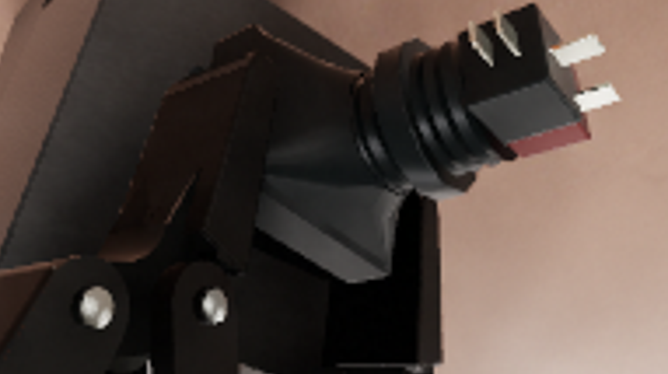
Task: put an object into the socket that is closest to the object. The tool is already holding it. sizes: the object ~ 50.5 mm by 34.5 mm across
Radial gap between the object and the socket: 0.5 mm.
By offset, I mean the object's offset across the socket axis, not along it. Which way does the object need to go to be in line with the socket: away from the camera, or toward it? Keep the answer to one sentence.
It needs to go away from the camera.

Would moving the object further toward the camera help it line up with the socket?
No

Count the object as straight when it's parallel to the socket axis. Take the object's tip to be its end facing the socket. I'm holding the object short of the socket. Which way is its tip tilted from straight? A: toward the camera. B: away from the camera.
A

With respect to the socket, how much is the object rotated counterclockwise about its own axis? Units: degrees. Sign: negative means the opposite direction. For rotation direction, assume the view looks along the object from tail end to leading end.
1

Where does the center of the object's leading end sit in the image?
(282, 167)

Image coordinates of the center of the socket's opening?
(262, 174)

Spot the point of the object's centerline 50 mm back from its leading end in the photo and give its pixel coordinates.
(515, 87)

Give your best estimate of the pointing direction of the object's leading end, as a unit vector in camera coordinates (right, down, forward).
[-0.75, 0.32, 0.58]

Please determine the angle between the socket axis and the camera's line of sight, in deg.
40°

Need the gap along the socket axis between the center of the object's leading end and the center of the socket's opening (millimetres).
17.6 mm

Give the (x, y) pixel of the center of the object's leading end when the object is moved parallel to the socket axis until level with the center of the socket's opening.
(234, 184)
